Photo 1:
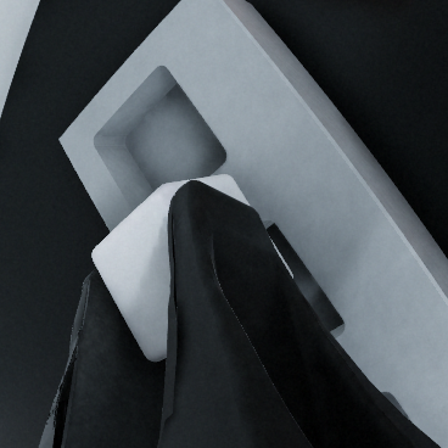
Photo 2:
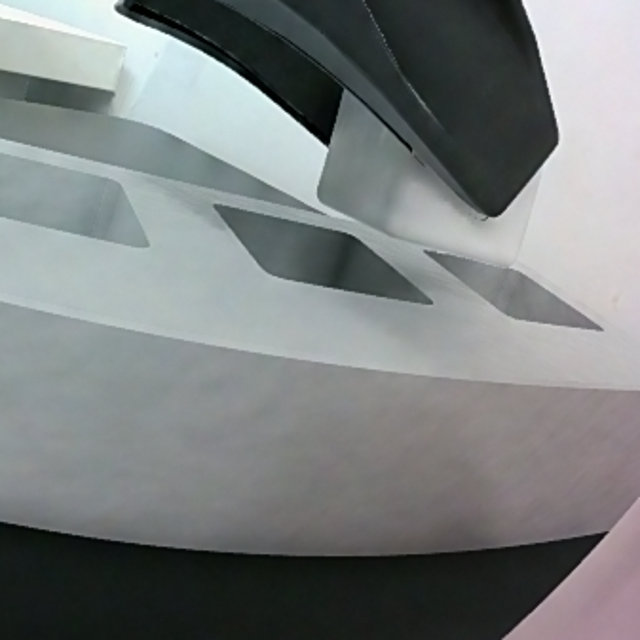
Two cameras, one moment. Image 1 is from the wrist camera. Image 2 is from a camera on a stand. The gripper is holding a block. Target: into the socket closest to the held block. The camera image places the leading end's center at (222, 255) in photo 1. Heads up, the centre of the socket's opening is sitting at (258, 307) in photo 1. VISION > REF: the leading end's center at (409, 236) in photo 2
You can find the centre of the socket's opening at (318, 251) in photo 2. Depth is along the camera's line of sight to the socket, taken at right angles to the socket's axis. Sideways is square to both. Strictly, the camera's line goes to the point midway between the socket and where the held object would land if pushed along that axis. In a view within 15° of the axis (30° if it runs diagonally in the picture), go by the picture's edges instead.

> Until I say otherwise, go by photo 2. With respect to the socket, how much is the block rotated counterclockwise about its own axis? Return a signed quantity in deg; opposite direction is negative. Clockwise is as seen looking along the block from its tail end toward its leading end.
-1.8
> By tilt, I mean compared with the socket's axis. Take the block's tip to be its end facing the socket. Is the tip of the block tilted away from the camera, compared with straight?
No
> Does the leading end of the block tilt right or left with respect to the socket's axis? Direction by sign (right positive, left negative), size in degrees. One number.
1.9
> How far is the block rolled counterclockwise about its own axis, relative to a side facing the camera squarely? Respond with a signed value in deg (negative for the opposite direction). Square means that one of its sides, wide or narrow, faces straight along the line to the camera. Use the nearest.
35.4
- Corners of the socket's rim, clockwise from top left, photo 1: (178, 285), (270, 215), (349, 329), (245, 388)
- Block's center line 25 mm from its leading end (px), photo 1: (160, 279)
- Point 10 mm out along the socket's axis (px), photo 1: (242, 318)
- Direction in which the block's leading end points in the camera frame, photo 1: [0.58, -0.06, 0.81]
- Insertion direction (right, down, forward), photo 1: [0.49, -0.02, 0.87]
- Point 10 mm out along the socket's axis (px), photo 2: (336, 201)
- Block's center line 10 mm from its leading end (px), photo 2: (425, 184)
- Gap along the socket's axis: 8 mm
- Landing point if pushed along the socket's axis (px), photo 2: (395, 273)
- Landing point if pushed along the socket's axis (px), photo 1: (235, 250)
